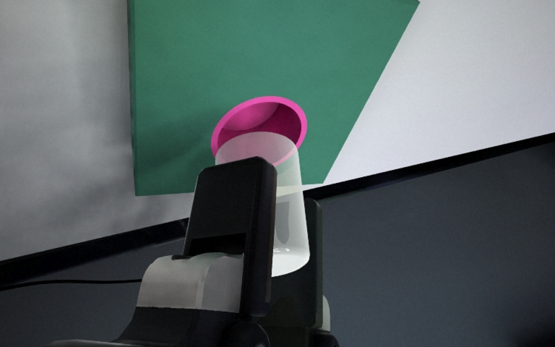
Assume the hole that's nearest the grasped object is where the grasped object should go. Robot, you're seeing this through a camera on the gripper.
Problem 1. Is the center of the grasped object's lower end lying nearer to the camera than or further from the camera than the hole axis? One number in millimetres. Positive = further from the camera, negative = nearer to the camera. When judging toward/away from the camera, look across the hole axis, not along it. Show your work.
Leading end at (257, 158), hole at (260, 138)
Gap along the axis ≈ 5.3 mm
Pushed straight in, it lands at (252, 147)
Its miss has a component of 5.3 px further from the camera
Scale that way ≈ 2.12 px/mm
Offset = 5.3 / 2.12 = 2.5 mm
Final answer: 2.5

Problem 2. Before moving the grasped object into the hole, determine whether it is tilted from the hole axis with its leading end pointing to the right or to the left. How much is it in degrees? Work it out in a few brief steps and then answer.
Leading end at (257, 158)
10 mm back along its center line: (260, 184)
If it were straight, that would be at (266, 181)
The difference has a component of 6.9 px to the left
At about 3.26 px/mm, that's 6.9 / 3.26 = 2.1 mm
Its tail end leans asin(2.1 / 10) = 12° that way, so its leading end points to the right
Final answer: 12° right

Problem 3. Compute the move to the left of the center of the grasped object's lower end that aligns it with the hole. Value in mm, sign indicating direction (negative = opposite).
-3.6

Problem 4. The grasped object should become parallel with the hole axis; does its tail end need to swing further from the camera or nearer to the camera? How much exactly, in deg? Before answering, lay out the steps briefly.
Leading end at (257, 158)
10 mm back along its center line: (260, 184)
If it were straight, that would be at (266, 181)
The difference has a component of 1.7 px further from the camera
At about 1.99 px/mm, that's 1.7 / 1.99 = 0.9 mm
Its tail end leans asin(0.9 / 10) = 5° that way, so its leading end points nearer to the camera
Final answer: 5° nearer
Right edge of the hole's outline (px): (300, 121)
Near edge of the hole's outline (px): (247, 106)
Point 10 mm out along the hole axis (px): (269, 159)
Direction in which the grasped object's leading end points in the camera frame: [-0.13, -0.83, 0.54]
